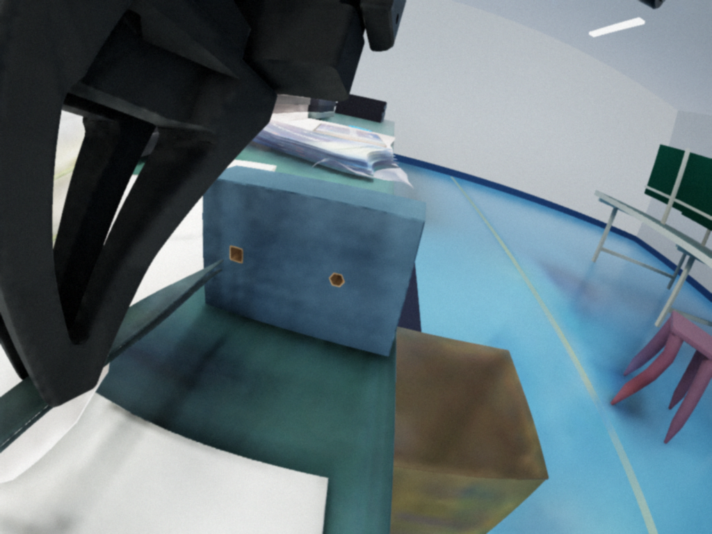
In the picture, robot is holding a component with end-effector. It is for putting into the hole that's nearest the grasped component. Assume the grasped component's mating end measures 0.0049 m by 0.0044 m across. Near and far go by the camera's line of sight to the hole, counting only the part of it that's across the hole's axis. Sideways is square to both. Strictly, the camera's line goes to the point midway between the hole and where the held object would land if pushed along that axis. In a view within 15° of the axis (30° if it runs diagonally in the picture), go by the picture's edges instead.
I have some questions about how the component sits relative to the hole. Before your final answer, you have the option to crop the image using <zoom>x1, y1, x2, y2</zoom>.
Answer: <zoom>170, 230, 270, 330</zoom>
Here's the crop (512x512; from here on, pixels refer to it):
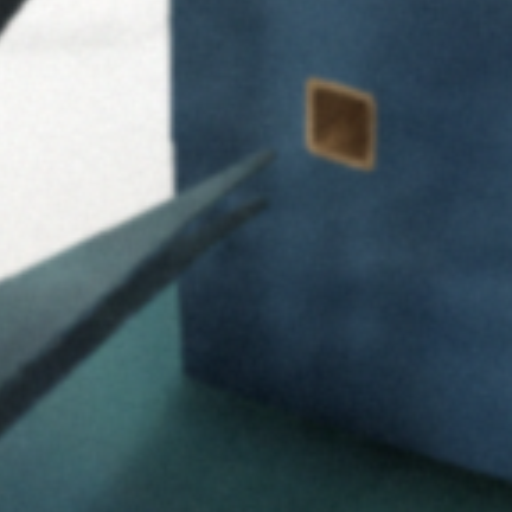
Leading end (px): (267, 178)
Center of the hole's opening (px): (340, 124)
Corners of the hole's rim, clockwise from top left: (313, 85), (369, 99), (368, 163), (312, 148)
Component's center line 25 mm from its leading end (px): (72, 302)
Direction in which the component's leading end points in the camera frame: [0.19, -0.32, 0.93]
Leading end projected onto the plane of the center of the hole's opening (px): (335, 125)
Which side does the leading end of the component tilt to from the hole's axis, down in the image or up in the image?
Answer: Down
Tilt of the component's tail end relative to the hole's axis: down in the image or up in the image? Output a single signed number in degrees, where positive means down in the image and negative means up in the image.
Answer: -4
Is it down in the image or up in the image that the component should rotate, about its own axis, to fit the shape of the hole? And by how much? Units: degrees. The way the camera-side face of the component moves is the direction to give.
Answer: Up, 7°
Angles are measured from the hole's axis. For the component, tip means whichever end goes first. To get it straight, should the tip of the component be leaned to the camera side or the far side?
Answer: Lean it 4° to the camera side.
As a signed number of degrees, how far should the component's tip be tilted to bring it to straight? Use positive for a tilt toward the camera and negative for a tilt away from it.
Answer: +4°
